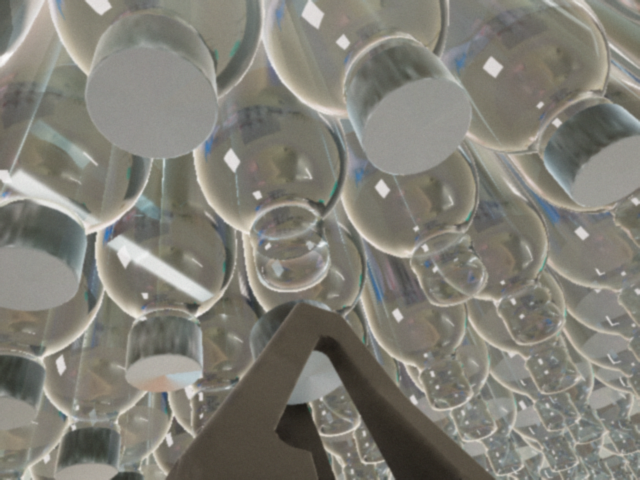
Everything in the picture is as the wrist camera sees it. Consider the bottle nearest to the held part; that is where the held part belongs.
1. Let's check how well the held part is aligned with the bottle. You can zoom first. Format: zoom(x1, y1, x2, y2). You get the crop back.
zoom(200, 230, 410, 440)
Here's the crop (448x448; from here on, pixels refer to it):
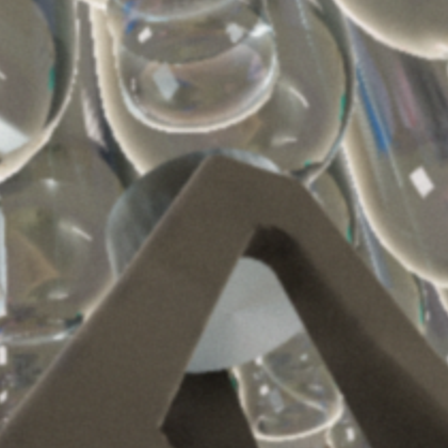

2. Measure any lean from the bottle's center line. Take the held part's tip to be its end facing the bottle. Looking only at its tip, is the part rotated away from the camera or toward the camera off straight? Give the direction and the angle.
Away from the camera, 7°

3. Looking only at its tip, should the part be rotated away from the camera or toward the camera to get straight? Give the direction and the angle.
Toward the camera, 7°

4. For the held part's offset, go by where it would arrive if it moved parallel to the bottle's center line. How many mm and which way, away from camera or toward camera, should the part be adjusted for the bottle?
9 mm toward the camera.

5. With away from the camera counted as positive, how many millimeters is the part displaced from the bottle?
9 mm

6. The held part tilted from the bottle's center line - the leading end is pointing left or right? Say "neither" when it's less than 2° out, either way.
Left

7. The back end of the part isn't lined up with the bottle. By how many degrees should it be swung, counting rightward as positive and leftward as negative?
-7°
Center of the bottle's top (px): (202, 83)
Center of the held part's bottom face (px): (198, 217)
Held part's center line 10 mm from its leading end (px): (217, 270)
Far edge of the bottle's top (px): (210, 131)
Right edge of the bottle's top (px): (281, 67)
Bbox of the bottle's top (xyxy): [122, 27, 281, 133]
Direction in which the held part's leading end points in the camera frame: [-0.30, -0.60, 0.74]
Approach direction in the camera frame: [-0.19, -0.71, 0.68]
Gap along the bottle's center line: 17 mm
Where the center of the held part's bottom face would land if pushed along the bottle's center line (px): (182, 125)
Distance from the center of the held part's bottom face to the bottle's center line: 10 mm
